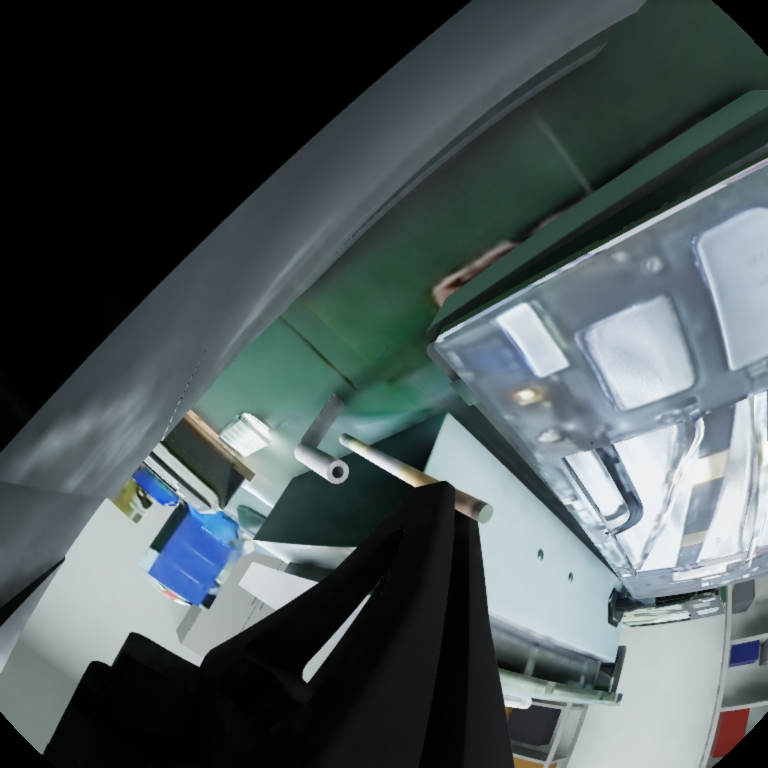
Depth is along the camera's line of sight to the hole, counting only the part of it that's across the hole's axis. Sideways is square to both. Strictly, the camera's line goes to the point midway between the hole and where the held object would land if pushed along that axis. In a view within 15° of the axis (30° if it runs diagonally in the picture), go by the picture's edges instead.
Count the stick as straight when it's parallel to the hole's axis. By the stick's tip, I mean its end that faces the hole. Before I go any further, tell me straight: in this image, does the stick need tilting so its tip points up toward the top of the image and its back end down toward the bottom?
No
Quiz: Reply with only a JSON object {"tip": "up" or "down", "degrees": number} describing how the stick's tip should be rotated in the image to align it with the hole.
{"tip": "down", "degrees": 4}
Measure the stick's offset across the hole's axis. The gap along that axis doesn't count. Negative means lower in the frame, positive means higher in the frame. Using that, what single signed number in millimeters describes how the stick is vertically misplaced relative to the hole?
+14 mm
